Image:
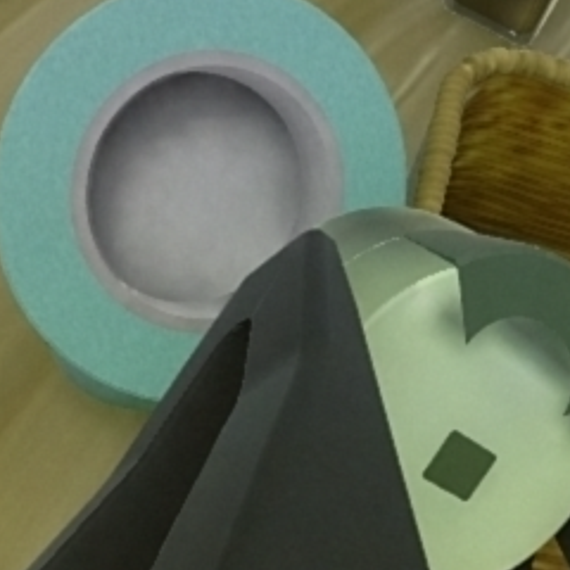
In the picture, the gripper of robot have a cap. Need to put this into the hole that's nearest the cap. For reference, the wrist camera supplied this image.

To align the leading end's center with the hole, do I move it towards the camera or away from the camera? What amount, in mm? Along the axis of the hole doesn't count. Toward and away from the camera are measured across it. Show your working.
Leading end at [379, 367], hole at [213, 193]
Gap along the axis ≈ 55.6 mm
Pushed straight in, it lands at [261, 297]
Its miss has a component of 86.9 px away from the camera
Scale that way ≈ 4.51 px/mm
Offset = 86.9 / 4.51 = 19.3 mm
=> Towards, 19.3 mm

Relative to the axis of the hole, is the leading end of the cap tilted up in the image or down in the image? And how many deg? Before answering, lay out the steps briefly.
Leading end at [379, 367]
20 mm back along its center line: [442, 415]
If it were straight, that would be at [448, 408]
The difference has a component of 8.9 px down in the image
At about 7.58 px/mm, that's 8.9 / 7.58 = 1.2 mm
Its back end leans asin(1.2 / 20) = 3° that way, so its leading end points up in the image
=> Up, 3 degrees

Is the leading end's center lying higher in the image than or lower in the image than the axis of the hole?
Lower
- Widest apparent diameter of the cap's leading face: 322 px
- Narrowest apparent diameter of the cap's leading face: 275 px
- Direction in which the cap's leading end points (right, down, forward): [-0.45, -0.33, 0.83]
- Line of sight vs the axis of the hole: 16 degrees
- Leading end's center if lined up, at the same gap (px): [318, 221]
